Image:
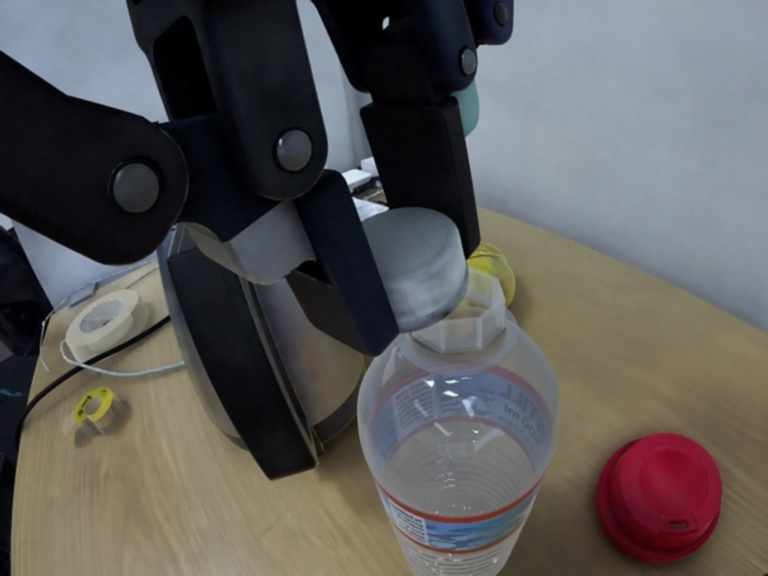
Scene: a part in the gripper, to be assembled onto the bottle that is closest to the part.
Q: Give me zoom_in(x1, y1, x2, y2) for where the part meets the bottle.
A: zoom_in(250, 80, 620, 450)
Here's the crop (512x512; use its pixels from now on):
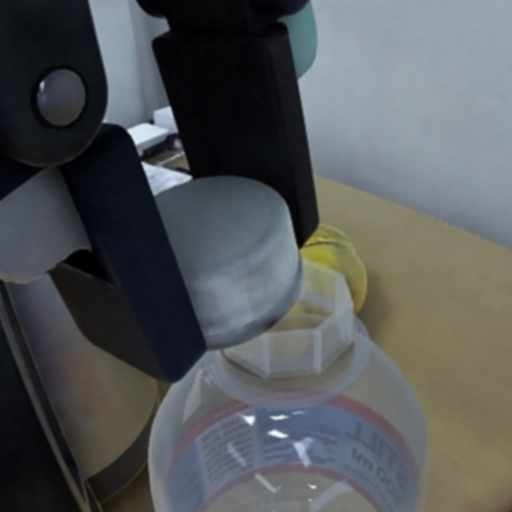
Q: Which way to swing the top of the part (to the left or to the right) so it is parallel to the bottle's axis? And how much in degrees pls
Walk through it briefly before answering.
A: Lower end at (215, 283)
10 mm back along its center line: (200, 235)
If it were straight, that would be at (207, 229)
The difference has a component of 7.2 px to the left
At about 6.56 px/mm, that's 7.2 / 6.56 = 1.1 mm
Its top leans asin(1.1 / 10) = 6° that way, so its lower end points to the right
Final answer: 6 deg right
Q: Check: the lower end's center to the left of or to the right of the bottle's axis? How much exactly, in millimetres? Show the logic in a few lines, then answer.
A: Lower end at (215, 283), bottle at (284, 294)
Gap along the axis ≈ 4.4 mm
Pushed straight on, it lands at (218, 305)
Its miss has a component of 67.1 px to the left
Scale that way ≈ 5.94 px/mm
Offset = 67.1 / 5.94 = 11.3 mm
Final answer: 11.3 mm left
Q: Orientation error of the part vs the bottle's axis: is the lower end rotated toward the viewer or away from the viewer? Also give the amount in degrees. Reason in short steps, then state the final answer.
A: Lower end at (215, 283)
10 mm back along its center line: (200, 235)
If it were straight, that would be at (207, 229)
The difference has a component of 4.5 px toward the viewer
At about 3.15 px/mm, that's 4.5 / 3.15 = 1.4 mm
Its top leans asin(1.4 / 10) = 8° that way, so its lower end points away from the viewer
Final answer: 8 deg away
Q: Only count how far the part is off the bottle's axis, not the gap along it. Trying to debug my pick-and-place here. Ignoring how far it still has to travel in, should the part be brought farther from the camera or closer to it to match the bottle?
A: Farther
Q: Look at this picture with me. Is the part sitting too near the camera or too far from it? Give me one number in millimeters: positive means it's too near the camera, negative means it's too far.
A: +1.3 mm
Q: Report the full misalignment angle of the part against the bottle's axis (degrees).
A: 10
